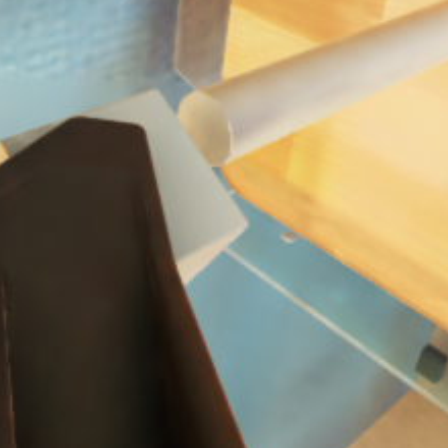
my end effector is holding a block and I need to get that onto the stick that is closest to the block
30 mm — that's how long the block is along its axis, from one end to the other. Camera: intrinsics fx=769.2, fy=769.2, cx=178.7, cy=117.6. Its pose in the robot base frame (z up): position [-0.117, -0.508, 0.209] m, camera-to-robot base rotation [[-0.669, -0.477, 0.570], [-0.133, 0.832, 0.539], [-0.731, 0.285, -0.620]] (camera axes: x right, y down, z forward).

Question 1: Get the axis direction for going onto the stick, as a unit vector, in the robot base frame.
[0.00, 0.00, -1.00]
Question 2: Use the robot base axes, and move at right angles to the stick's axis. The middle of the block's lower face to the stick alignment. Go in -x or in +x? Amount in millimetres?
+x, 7.3 mm
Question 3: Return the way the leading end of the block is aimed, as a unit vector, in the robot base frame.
[-0.01, 0.01, -1.00]
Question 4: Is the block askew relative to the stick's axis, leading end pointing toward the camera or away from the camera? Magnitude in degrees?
0°
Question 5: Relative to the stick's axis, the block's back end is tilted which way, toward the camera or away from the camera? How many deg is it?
0°
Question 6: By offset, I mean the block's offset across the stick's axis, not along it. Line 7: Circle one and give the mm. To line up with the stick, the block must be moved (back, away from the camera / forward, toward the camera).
Back, away from the camera, 2.0 mm
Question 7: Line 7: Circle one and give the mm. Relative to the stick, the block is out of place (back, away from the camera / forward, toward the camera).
Forward, toward the camera, 2.0 mm
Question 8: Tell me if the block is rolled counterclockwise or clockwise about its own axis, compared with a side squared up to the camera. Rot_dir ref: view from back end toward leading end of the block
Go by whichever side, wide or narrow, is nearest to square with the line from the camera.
counterclockwise
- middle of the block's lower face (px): (167, 194)
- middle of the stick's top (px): (203, 130)
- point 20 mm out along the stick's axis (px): (121, 163)
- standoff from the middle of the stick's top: 14.9 mm
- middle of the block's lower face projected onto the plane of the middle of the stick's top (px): (226, 166)
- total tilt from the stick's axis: 1°
